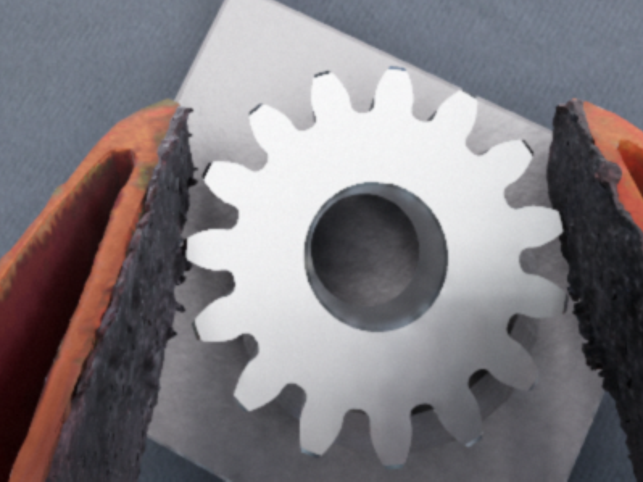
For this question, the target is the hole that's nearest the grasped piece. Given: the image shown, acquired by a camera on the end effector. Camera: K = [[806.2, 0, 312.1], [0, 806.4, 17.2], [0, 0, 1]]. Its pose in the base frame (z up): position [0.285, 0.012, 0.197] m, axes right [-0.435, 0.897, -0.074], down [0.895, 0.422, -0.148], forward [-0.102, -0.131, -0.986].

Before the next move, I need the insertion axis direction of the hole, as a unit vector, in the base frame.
[0.00, 0.00, -1.00]
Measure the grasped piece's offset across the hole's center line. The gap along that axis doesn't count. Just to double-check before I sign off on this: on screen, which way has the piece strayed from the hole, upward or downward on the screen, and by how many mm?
Upward, 7 mm
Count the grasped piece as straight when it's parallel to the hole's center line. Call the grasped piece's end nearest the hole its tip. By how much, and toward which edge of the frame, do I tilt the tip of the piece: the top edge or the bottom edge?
6° toward the top edge
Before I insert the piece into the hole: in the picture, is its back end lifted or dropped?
Lifted
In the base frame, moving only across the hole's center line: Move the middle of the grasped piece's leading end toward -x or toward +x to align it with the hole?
+x
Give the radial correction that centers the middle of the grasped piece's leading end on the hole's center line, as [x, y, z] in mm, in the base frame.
[4.8, 5.7, 0.0]
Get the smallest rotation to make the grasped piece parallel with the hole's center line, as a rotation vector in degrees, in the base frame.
[0, 7, 0]
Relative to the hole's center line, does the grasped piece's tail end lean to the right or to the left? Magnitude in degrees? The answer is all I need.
right, 3 degrees
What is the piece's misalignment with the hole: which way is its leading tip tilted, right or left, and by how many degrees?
Left, 3 degrees
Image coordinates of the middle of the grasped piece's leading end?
[364, 249]
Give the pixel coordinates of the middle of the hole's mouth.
[386, 292]
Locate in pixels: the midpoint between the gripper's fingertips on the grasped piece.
[370, 168]
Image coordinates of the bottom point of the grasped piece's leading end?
[367, 415]
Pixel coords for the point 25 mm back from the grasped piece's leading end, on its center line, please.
[375, 255]
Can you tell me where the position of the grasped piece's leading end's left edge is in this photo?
[213, 247]
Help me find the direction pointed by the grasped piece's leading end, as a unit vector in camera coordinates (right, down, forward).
[0.01, 0.25, 0.97]
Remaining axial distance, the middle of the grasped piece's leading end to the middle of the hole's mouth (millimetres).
Hard to tell from nearly end-on: about 0 to 12 mm. A side view would help.
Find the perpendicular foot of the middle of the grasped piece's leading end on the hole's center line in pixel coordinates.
[387, 300]
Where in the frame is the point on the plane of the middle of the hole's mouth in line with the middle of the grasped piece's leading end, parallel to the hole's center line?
[365, 244]
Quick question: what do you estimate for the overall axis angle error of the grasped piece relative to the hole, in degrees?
7 degrees
